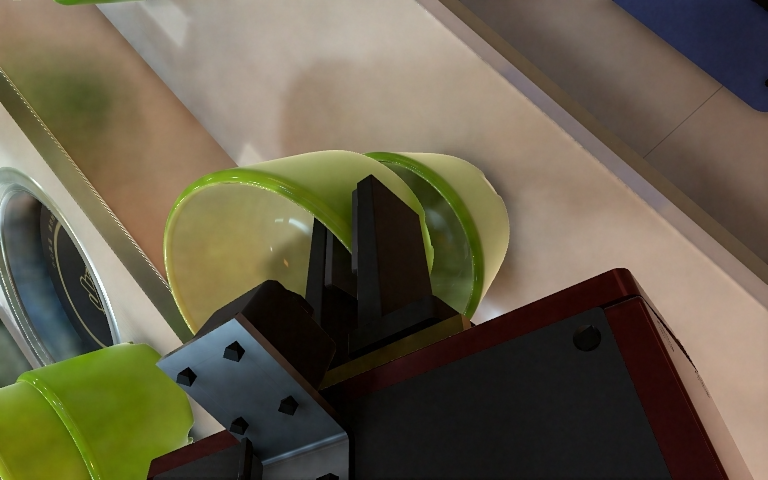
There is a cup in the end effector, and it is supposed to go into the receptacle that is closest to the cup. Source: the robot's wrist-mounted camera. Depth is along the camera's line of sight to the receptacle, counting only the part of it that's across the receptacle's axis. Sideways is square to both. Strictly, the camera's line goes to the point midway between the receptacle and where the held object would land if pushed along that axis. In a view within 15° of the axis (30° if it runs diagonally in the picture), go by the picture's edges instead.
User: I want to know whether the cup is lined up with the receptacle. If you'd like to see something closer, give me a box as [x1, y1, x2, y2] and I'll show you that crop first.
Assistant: [110, 0, 580, 470]
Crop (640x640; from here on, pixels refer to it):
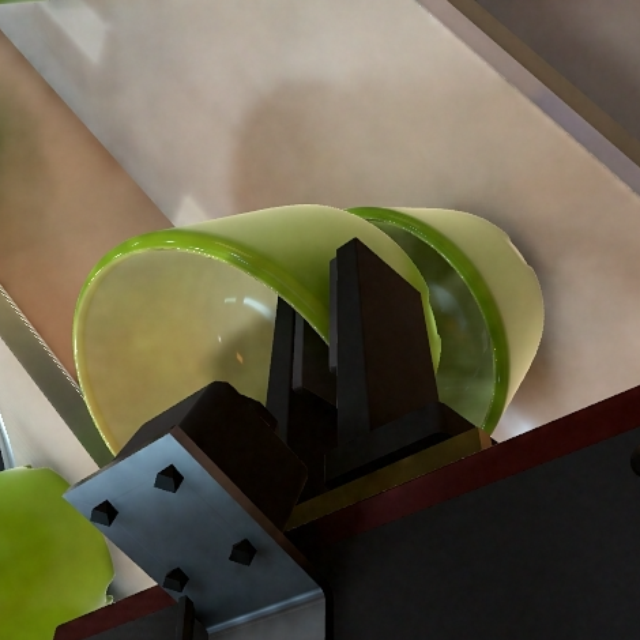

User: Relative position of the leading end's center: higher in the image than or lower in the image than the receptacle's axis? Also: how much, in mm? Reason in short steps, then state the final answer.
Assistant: Leading end at (328, 321), receptacle at (370, 351)
Gap along the axis ≈ 13.1 mm
Pushed straight in, it lands at (348, 312)
Its miss has a component of 44.8 px up in the image
Scale that way ≈ 2.55 px/mm
Offset = 44.8 / 2.55 = 17.6 mm
=> Higher, 17.6 mm

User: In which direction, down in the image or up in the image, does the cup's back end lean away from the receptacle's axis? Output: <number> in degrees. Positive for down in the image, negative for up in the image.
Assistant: 10

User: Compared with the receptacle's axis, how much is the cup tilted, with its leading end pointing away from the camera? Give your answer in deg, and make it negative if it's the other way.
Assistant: 4

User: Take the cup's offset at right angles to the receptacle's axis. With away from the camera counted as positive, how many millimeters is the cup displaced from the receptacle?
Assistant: 1.2 mm

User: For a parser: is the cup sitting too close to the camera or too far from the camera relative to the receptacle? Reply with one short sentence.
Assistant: It is too far from the camera.
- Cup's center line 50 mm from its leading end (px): (251, 387)
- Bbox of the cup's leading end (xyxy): [228, 203, 441, 423]
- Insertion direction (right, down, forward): [0.56, -0.28, 0.78]
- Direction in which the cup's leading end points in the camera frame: [0.42, -0.42, 0.81]
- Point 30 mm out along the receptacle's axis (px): (323, 378)
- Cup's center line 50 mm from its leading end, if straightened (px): (230, 366)
